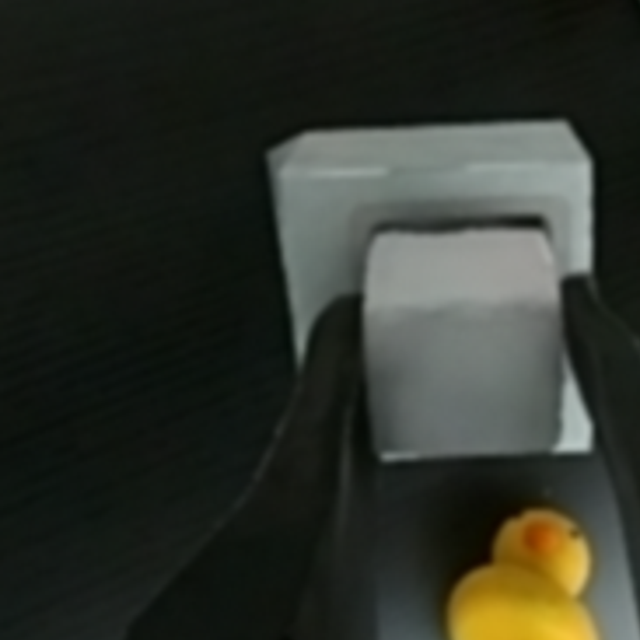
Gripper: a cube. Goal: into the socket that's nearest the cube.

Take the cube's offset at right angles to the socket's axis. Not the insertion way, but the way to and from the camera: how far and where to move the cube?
2 mm farther from the camera
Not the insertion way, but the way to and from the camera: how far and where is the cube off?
2 mm too close to the camera
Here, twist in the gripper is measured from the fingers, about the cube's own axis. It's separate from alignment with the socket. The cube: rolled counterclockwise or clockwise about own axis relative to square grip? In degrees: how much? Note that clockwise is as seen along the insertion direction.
clockwise, 7 degrees
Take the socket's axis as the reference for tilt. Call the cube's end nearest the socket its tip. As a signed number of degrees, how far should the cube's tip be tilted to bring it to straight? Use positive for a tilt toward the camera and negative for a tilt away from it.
-5°
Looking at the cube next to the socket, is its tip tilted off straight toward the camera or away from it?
Its tip is tilted off toward the camera.
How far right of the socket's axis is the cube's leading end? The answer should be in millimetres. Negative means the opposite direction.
-1
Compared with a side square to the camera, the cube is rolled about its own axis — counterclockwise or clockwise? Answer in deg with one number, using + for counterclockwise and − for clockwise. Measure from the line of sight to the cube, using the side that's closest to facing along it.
-1
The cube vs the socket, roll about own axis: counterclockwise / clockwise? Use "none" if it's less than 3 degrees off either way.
none
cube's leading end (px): (458, 302)
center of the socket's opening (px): (462, 300)
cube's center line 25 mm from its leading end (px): (461, 375)
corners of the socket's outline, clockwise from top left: (366, 220), (551, 212), (552, 375), (378, 382)
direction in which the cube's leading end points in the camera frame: [-0.01, -0.35, 0.94]
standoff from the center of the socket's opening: 5 mm
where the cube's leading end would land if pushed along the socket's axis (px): (457, 291)
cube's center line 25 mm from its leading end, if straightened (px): (461, 364)
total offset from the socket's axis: 2 mm
